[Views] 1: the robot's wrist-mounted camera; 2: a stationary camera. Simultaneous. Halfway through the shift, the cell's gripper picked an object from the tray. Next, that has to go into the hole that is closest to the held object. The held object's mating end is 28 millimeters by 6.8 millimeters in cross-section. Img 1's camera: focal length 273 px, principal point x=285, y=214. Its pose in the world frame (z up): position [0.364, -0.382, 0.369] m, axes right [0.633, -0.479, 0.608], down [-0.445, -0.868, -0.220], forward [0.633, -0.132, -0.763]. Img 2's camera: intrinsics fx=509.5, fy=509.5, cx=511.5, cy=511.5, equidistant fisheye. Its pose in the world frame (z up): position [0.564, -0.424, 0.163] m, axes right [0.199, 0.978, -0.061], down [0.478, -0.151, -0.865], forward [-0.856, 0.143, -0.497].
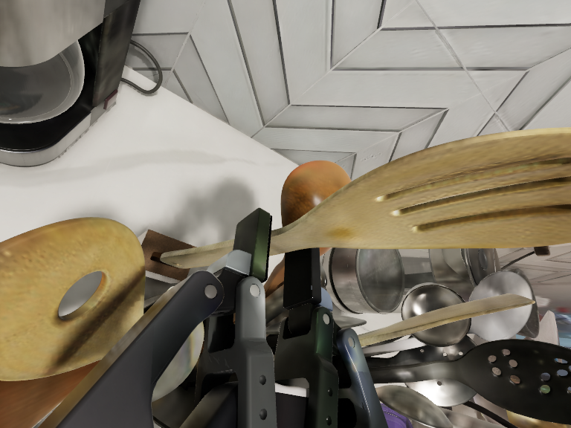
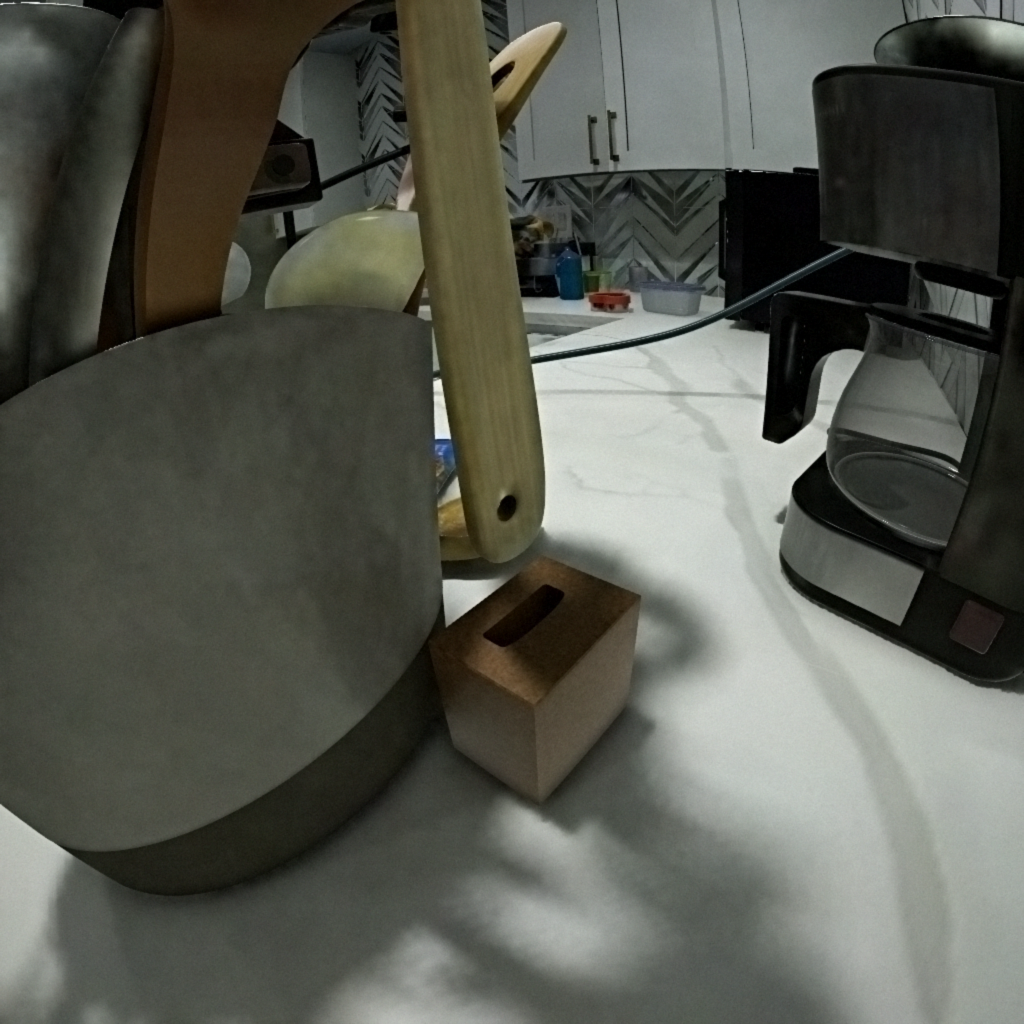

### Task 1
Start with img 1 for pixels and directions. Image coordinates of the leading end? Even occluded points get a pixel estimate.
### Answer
x=169, y=261

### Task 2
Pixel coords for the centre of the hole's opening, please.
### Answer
x=166, y=259

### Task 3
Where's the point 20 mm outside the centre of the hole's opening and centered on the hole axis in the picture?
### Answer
x=172, y=257

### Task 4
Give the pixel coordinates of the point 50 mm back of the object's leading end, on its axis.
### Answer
x=189, y=257

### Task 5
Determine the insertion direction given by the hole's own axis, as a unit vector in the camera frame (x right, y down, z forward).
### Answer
[-0.61, 0.22, 0.76]

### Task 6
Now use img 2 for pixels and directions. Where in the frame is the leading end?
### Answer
x=514, y=551

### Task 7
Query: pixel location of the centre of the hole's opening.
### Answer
x=527, y=614

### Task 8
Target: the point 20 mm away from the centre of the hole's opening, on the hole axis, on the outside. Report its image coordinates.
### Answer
x=524, y=562

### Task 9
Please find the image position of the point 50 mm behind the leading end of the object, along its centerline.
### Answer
x=495, y=388

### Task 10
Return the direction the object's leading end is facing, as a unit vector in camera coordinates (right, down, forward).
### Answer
[0.09, 0.83, 0.54]

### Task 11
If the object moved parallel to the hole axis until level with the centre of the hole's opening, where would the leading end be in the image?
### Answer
x=518, y=606

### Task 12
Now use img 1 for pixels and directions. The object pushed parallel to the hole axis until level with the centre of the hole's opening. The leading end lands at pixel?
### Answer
x=163, y=263

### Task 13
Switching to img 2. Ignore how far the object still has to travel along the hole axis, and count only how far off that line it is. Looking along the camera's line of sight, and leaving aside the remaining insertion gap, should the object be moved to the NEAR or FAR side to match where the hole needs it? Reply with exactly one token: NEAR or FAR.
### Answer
NEAR

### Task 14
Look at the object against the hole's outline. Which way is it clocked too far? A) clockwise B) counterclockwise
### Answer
A

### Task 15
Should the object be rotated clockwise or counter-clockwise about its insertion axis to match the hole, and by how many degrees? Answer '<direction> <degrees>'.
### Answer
counter-clockwise 2.5

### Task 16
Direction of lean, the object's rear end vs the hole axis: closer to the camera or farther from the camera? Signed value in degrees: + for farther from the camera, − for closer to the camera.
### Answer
-3.1

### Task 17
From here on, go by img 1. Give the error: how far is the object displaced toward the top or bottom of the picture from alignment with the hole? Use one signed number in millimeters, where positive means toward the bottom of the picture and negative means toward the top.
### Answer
+4.4 mm

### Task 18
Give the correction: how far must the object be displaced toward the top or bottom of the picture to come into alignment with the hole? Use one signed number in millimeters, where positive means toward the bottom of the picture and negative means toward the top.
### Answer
-4.4 mm
